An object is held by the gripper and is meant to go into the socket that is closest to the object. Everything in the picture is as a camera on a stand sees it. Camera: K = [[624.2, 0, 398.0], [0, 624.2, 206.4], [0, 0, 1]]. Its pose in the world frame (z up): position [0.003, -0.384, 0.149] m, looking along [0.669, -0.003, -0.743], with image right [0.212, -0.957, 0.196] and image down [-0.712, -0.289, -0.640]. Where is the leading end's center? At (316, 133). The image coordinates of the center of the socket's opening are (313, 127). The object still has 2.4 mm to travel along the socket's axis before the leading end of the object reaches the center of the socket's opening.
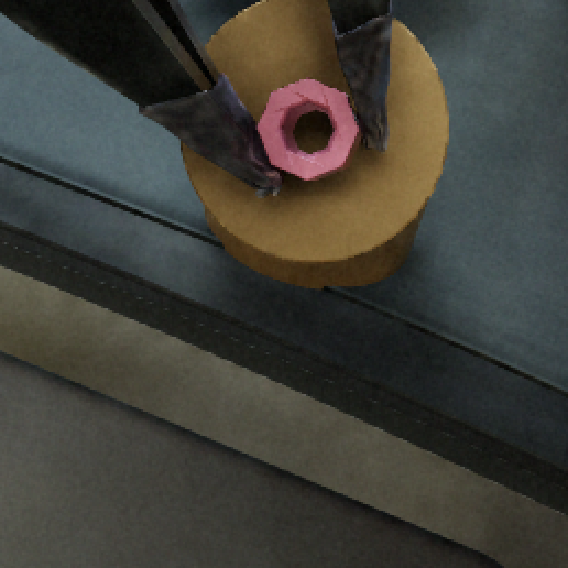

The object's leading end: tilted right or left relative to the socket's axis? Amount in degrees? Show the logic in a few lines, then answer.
Leading end at (316, 133)
10 mm back along its center line: (309, 130)
If it were straight, that would be at (309, 130)
The difference has a component of 0.1 px right
At about 4.65 px/mm, that's 0.1 / 4.65 = 0.0 mm
Its back end leans asin(0.0 / 10) = 0° that way
Final answer: 0°
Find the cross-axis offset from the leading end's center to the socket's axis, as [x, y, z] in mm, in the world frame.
[0.8, 1.5, 0.8]
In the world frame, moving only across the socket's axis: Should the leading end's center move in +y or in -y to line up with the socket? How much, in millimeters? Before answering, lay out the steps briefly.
Move right ≈ -1.1 mm, along [0.20, -0.96, 0.20]
Move down in the image ≈ -1.5 mm, along [-0.68, -0.29, -0.67]
y: -1.1 × -0.96 + -1.5 × -0.29 = 1.5 mm
Final answer: +y, 1.5 mm
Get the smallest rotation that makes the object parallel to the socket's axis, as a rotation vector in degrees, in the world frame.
[0, 0, 0]
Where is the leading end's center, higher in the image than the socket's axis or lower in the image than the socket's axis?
Lower
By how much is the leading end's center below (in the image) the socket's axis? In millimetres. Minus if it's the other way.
+1.5
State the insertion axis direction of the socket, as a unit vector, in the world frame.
[0.70, 0.00, -0.71]
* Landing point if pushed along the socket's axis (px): (317, 134)
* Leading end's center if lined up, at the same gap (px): (311, 126)
